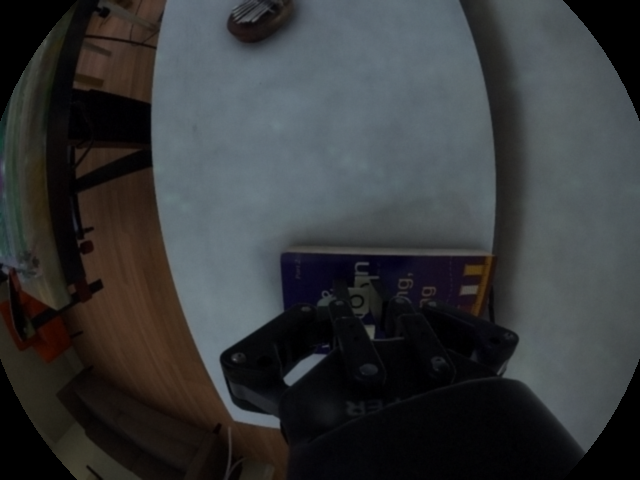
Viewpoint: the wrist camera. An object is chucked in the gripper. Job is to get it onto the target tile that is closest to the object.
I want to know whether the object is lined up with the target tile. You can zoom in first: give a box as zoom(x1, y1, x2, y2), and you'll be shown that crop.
zoom(310, 250, 410, 350)
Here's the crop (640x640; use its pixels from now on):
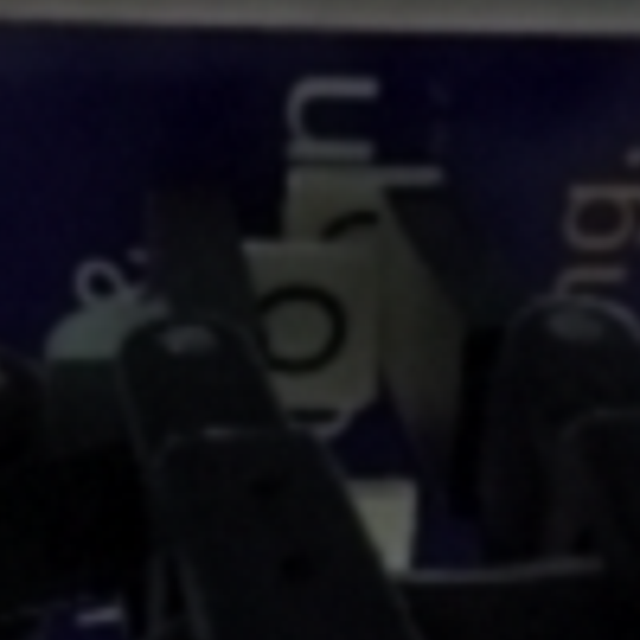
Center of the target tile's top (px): (363, 249)
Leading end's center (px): (291, 321)
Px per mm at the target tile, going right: 8.1
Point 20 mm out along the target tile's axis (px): (378, 329)
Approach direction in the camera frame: [0.10, -0.25, 0.96]
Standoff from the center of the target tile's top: 12 mm
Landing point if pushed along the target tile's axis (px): (288, 274)
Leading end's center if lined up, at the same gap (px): (372, 296)
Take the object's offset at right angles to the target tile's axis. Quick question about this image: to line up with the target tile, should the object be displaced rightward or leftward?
It should be displaced rightward.
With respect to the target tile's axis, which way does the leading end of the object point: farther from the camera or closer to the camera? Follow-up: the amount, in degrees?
Farther, 15°
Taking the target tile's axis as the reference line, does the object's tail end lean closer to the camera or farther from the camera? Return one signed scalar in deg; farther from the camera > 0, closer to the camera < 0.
-15
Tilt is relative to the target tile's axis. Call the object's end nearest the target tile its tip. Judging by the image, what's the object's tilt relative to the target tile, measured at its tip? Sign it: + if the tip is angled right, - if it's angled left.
-9°
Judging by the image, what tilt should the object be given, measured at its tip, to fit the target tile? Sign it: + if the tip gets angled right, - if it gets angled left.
9°
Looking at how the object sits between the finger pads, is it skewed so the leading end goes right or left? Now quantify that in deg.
Unclear from this view: somewhere between 23° left and 18° right. I'd look again from closer, or from another side.
